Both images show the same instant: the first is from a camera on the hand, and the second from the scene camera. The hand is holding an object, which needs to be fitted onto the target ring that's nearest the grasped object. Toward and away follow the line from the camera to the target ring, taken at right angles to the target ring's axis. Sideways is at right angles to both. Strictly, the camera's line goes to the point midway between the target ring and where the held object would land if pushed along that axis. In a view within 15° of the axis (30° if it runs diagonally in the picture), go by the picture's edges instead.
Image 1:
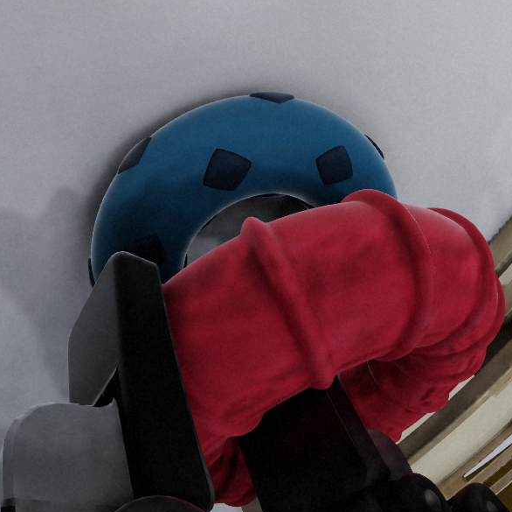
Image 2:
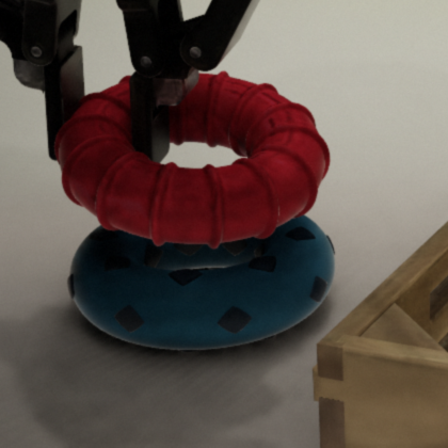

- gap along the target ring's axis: 17.9 mm
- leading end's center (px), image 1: (287, 337)
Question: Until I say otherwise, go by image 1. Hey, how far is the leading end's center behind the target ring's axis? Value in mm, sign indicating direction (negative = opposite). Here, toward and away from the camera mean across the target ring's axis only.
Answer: 0.5
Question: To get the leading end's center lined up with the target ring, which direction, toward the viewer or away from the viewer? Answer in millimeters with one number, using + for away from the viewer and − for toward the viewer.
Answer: -0.5
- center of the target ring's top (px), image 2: (200, 232)
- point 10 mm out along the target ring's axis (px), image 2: (198, 206)
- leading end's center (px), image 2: (191, 189)
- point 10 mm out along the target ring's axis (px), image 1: (287, 310)
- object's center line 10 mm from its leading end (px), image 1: (304, 371)
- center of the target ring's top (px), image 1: (273, 287)
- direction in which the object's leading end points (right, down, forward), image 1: [-0.35, -0.65, 0.67]
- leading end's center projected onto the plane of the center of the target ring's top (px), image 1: (263, 295)
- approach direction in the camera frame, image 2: [0.04, 0.94, 0.34]
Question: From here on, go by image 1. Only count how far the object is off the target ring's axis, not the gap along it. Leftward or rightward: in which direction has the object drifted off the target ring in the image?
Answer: Leftward
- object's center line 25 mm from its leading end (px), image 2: (193, 128)
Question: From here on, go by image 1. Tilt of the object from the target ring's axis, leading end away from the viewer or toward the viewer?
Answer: toward
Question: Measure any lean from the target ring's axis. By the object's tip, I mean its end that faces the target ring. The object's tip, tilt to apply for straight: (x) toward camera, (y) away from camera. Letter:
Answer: y
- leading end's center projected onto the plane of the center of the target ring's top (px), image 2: (194, 235)
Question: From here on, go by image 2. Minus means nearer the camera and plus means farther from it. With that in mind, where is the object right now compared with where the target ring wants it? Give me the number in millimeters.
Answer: -2.6 mm
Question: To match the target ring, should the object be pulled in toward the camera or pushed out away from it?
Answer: Pushed out
